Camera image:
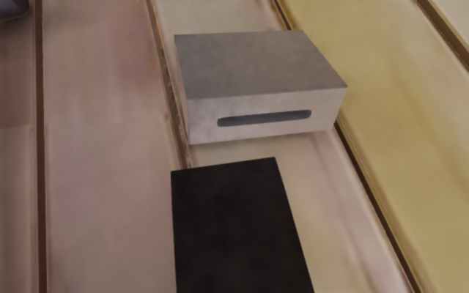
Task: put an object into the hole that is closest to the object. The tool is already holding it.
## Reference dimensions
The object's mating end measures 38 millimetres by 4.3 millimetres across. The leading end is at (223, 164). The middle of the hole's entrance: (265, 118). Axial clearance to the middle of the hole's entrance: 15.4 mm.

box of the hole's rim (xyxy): [216, 108, 312, 127]
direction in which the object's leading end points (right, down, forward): [-0.16, -0.74, 0.65]
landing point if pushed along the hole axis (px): (215, 135)
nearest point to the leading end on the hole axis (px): (277, 145)
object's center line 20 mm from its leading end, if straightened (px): (235, 210)

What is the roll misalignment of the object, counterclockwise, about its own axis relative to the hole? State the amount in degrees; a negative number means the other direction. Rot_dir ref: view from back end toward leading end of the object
6.0

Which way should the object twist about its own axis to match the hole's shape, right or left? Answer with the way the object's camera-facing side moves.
right

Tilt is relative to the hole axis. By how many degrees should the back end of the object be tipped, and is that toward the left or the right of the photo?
4.3°, toward the right.

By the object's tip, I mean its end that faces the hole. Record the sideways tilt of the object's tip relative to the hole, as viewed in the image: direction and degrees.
Right, 4.3°

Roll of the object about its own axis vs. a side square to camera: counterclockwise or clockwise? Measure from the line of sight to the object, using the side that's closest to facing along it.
clockwise
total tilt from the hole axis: 4.7 degrees
